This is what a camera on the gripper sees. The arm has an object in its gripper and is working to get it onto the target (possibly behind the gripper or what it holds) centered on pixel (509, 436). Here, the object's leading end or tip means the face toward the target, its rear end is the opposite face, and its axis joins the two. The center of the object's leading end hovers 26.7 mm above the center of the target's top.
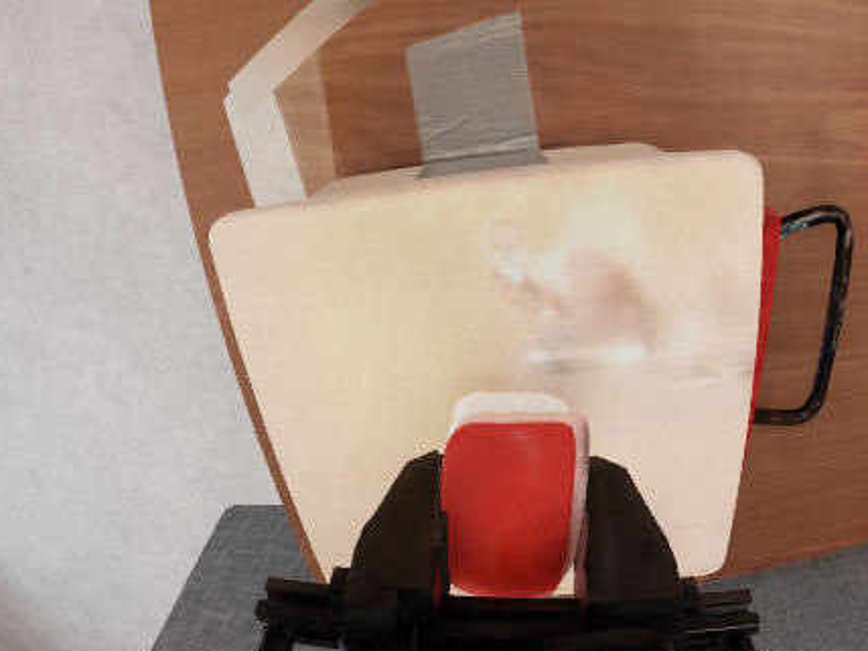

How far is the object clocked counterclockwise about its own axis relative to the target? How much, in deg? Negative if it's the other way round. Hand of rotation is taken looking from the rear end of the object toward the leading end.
-7.3
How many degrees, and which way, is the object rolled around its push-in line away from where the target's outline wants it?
7.3° clockwise.
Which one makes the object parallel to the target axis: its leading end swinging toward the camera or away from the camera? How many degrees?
away, 1.2 degrees
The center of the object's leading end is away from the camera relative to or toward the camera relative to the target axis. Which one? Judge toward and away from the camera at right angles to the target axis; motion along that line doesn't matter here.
toward
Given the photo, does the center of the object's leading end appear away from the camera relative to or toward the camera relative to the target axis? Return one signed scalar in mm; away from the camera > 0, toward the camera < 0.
-9.1
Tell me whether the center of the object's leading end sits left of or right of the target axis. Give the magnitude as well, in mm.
left, 0.3 mm
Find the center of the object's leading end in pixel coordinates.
[509, 467]
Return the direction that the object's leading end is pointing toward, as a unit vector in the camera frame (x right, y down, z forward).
[0.08, -0.43, 0.90]
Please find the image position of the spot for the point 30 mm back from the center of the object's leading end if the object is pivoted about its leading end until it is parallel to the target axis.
[511, 553]
